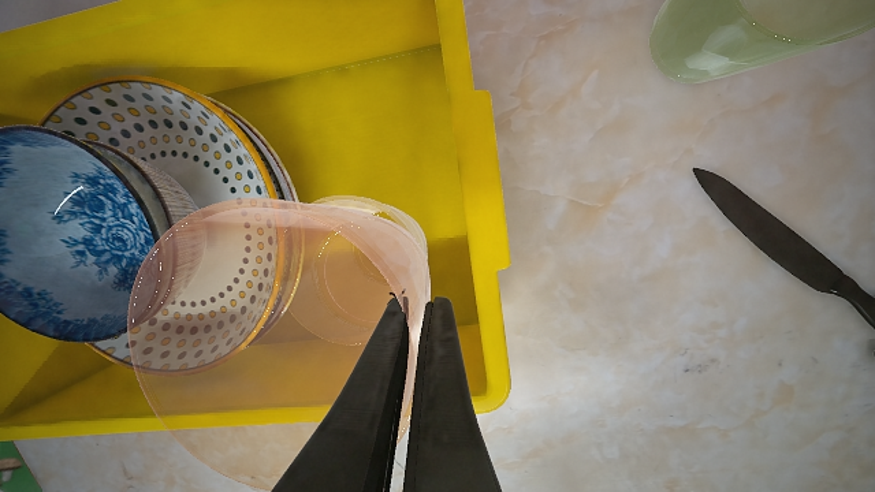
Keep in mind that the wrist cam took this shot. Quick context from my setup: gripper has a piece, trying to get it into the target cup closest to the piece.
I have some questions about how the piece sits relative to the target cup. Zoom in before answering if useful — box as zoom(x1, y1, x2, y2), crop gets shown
zoom(200, 90, 540, 430)
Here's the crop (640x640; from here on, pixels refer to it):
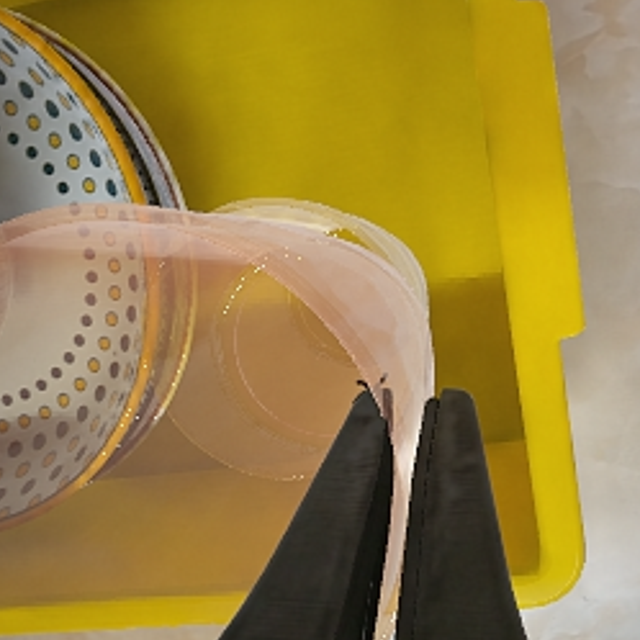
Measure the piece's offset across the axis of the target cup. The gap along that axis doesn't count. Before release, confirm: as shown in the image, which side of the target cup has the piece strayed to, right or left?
Right
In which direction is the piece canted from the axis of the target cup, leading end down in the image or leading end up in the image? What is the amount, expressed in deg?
1° up
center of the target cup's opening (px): (275, 343)
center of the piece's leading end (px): (324, 347)
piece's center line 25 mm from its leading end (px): (292, 371)
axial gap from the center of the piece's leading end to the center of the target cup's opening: 2.8 mm
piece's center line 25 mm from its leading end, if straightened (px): (292, 370)
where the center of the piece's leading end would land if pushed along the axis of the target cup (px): (327, 344)
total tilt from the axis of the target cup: 1°
